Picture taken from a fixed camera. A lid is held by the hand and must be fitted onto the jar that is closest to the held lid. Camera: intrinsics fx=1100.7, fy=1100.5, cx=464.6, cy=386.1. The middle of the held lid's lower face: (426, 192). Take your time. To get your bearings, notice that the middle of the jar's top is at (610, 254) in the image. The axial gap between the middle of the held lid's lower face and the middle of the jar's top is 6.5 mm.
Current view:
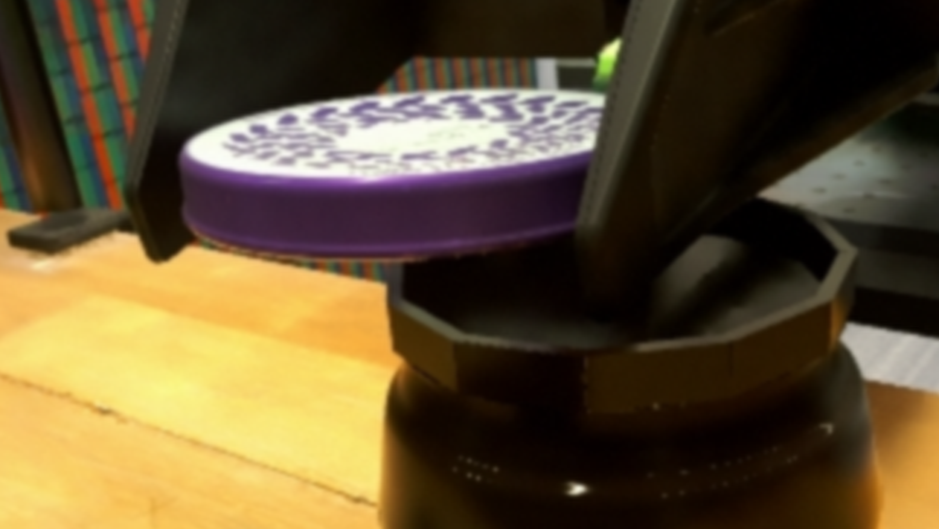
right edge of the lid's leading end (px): (666, 179)
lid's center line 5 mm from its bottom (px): (423, 156)
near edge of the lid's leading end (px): (411, 261)
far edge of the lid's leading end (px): (436, 146)
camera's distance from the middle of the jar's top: 14.6 cm
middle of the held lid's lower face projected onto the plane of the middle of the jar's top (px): (431, 236)
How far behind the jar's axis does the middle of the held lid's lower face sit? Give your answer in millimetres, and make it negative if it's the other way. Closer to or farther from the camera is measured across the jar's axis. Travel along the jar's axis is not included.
+13
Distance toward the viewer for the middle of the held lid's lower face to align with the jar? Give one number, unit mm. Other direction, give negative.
+13
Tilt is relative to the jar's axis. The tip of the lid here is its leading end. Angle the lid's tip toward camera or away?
away
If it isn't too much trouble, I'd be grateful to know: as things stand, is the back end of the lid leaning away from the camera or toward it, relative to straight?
Away
